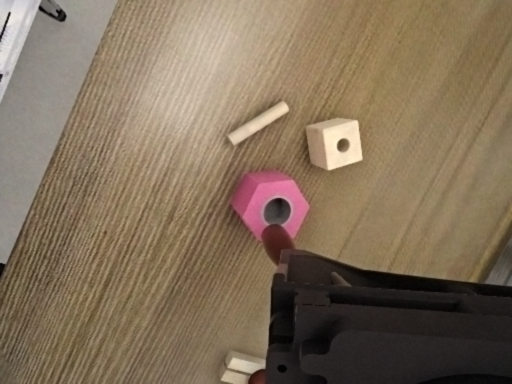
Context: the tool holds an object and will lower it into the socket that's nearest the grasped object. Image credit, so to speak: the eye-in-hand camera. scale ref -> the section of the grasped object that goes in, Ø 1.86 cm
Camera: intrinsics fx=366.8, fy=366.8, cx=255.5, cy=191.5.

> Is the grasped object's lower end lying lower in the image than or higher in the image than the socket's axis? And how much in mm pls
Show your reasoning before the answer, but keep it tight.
Leading end at (273, 236), socket at (277, 211)
Gap along the axis ≈ 12.8 mm
Pushed straight in, it lands at (267, 229)
Its miss has a component of 16.3 px toward the bottom of the picture
Scale that way ≈ 1.38 px/mm
Offset = 16.3 / 1.38 = 11.8 mm
=> 11.8 mm lower
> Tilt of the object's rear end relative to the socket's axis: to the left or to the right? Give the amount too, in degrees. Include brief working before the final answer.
Leading end at (273, 236)
20 mm back along its center line: (280, 248)
If it were straight, that would be at (285, 247)
The difference has a component of 5.2 px to the left
At about 1.56 px/mm, that's 5.2 / 1.56 = 3.3 mm
Its rear end leans asin(3.3 / 20) = 9° that way, so its leading end points to the right
=> 9° left
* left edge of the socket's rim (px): (263, 213)
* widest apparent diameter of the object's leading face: 27 px
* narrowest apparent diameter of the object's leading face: 24 px
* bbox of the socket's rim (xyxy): [263, 197, 290, 225]
